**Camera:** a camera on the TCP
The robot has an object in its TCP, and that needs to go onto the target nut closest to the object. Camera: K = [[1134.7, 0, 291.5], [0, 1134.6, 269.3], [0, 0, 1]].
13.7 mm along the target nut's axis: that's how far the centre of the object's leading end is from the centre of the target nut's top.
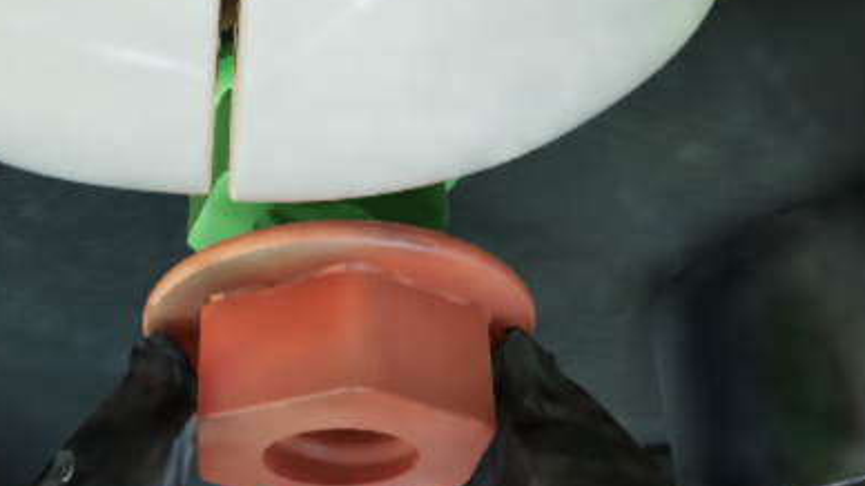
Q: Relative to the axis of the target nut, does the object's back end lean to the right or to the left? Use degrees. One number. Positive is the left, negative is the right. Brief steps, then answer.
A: Leading end at x=337, y=319
10 mm back along its center line: x=339, y=423
If it were straight, that would be at x=339, y=423
The difference has a component of 0.7 px to the right
At about 11.8 px/mm, that's 0.7 / 11.8 = 0.1 mm
Its back end leans asin(0.1 / 10) = 1° that way, so its leading end points to the left
=> -1
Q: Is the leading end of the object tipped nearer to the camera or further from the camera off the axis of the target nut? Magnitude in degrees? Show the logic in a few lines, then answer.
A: Leading end at x=337, y=319
10 mm back along its center line: x=339, y=423
If it were straight, that would be at x=339, y=423
The difference has a component of 0.5 px further from the camera
At about 4.7 px/mm, that's 0.5 / 4.7 = 0.1 mm
Its back end leans asin(0.1 / 10) = 1° that way, so its leading end points nearer to the camera
=> 1° nearer
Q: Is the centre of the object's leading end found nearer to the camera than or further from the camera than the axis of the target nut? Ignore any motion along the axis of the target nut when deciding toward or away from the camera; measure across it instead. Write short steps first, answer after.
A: Leading end at x=337, y=319, target nut at x=315, y=236
Gap along the axis ≈ 13.7 mm
Pushed straight on, it lands at x=336, y=192
Its miss has a component of 43.8 px nearer to the camera
Scale that way ≈ 5.64 px/mm
Offset = 43.8 / 5.64 = 7.8 mm
=> Nearer
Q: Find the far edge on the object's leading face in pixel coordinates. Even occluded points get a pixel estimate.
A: x=336, y=398
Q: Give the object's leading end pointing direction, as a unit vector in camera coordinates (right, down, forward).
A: [0.00, -0.86, 0.51]
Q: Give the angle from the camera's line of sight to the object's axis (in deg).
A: 62
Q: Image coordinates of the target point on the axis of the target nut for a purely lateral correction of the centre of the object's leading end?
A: x=315, y=358
